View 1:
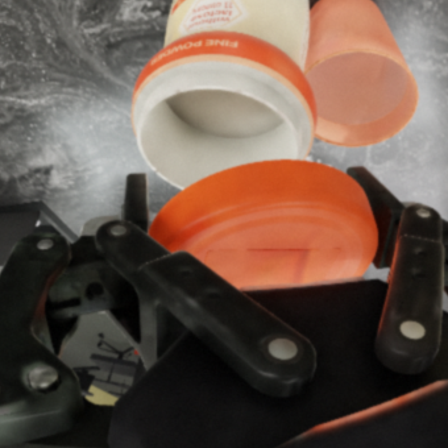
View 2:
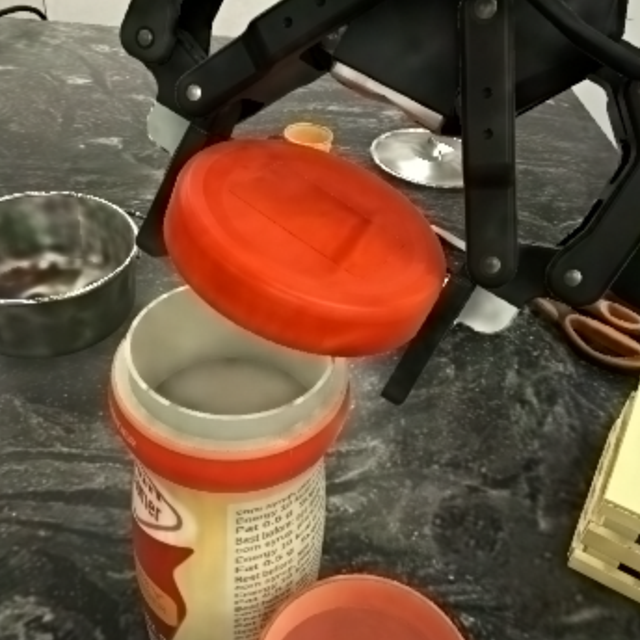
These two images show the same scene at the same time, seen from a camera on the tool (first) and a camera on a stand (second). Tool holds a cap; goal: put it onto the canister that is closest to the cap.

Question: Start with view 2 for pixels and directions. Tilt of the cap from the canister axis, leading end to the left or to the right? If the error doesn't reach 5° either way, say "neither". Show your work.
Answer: Leading end at (302, 255)
10 mm back along its center line: (314, 226)
If it were straight, that would be at (304, 223)
The difference has a component of 10.0 px to the right
At about 3.87 px/mm, that's 10.0 / 3.87 = 2.6 mm
Its rear end leans asin(2.6 / 10) = 15° that way, so its leading end points to the left
Final answer: Left

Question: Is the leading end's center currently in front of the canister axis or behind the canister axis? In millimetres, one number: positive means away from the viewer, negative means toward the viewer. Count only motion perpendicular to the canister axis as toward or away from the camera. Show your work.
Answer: View 2: leading end at (302, 255), canister at (232, 341)
View 1: leading end at (260, 239), canister at (217, 150)
Let g be the gap along the axis, d the offset away from view 2's camera, and s the offset to the right in view 2
s ≈ 18.4 mm
In view 2 it looks 23.0 mm out along the axis: 0.75 g + 0.66 d - 0.04 s = 23.0
In view 1 it looks 26.1 mm out along the axis: 0.75 g - 0.57 d - 0.34 s = 26.1
Solving: g = 37.8 mm, d = -7.0 mm
Final answer: -7.0

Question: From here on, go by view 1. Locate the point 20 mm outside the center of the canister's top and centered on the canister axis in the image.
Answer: (209, 191)

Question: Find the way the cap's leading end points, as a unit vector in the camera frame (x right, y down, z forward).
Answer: [-0.03, -0.67, 0.74]

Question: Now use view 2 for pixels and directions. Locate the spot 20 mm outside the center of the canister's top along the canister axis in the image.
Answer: (233, 289)

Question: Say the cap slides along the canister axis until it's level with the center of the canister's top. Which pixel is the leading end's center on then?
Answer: (292, 359)

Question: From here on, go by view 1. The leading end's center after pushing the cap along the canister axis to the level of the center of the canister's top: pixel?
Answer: (268, 154)

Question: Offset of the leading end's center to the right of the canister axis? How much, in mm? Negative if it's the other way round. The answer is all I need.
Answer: 19.7

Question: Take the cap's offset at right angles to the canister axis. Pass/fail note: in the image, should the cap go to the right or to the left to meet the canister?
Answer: To the left
